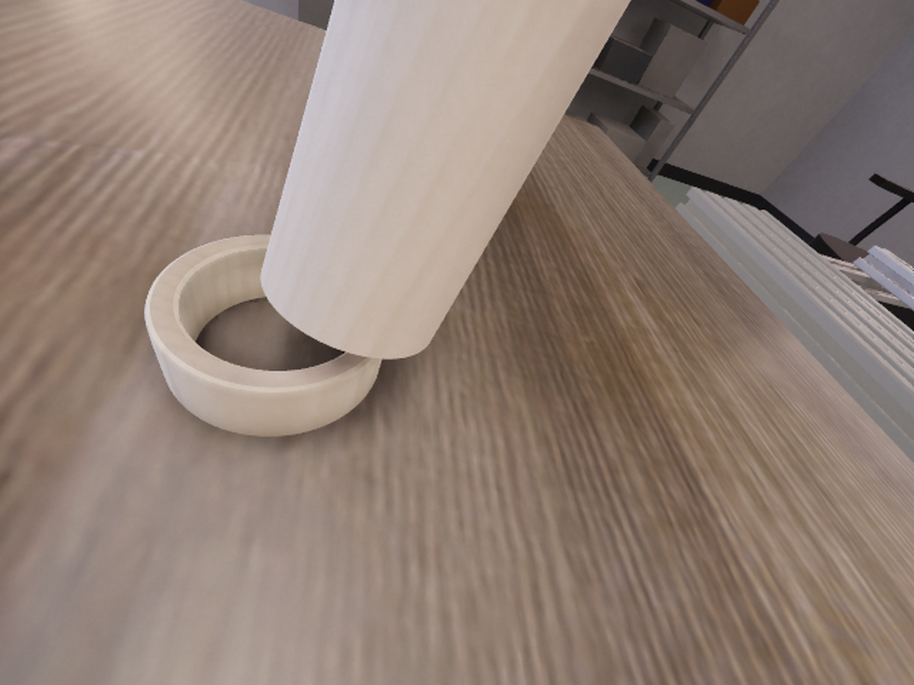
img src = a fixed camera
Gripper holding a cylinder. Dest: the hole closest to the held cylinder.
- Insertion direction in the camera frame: [-0.31, 0.65, 0.69]
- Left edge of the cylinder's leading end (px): x=261, y=271
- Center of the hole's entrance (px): x=281, y=299
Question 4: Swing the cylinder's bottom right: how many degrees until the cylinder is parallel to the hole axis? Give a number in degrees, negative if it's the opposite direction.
12.7
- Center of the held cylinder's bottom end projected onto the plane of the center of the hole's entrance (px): x=349, y=333
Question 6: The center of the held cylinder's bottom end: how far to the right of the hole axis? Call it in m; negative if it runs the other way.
0.0124
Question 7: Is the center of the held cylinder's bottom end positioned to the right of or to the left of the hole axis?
Right
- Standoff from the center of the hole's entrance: 0.0088 m
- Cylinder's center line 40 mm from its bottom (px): x=466, y=43
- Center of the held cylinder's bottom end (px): x=355, y=299
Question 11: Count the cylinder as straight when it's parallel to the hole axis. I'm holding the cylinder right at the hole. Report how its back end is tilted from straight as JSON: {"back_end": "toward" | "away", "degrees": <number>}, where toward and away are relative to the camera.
{"back_end": "away", "degrees": 10.1}
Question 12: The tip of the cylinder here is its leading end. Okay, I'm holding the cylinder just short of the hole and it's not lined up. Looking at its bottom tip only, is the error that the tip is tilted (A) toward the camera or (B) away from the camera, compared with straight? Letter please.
A
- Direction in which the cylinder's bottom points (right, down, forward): [-0.47, 0.74, 0.48]
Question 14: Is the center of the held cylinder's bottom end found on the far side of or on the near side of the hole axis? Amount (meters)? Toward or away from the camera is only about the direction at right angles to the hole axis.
Near side, 0.0074 m
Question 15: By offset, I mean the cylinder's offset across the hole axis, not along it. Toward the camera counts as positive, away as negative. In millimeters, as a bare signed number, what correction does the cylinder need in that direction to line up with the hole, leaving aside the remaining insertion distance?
-7.4
